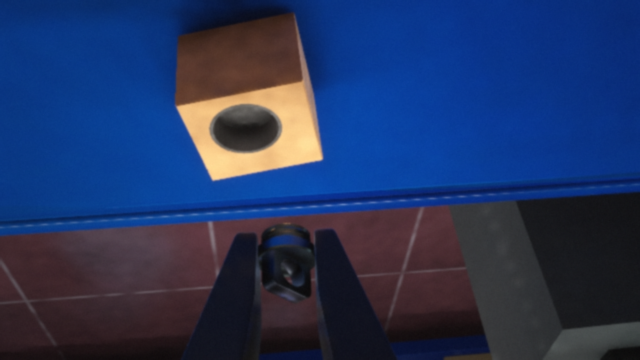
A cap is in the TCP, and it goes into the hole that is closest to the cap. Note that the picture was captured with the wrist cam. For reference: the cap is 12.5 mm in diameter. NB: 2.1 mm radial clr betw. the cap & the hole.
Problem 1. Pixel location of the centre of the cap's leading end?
[285, 235]

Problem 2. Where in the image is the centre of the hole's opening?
[246, 129]

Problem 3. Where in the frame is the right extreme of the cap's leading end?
[310, 235]

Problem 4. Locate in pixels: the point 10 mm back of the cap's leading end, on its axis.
[286, 278]

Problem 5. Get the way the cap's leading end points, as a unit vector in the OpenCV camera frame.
[-0.05, -0.79, 0.61]

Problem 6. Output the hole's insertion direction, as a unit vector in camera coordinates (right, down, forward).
[-0.11, -0.78, 0.61]

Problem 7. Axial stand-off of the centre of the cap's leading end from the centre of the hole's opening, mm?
40.2 mm

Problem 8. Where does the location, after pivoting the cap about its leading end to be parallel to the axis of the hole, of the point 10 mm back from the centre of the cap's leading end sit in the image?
[289, 278]

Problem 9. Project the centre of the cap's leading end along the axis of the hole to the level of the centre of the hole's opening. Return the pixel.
[273, 98]

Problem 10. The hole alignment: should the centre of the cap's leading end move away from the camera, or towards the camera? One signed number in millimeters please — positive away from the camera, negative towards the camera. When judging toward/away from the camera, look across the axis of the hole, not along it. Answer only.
10.5

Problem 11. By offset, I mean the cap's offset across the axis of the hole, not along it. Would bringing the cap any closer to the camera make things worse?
Yes
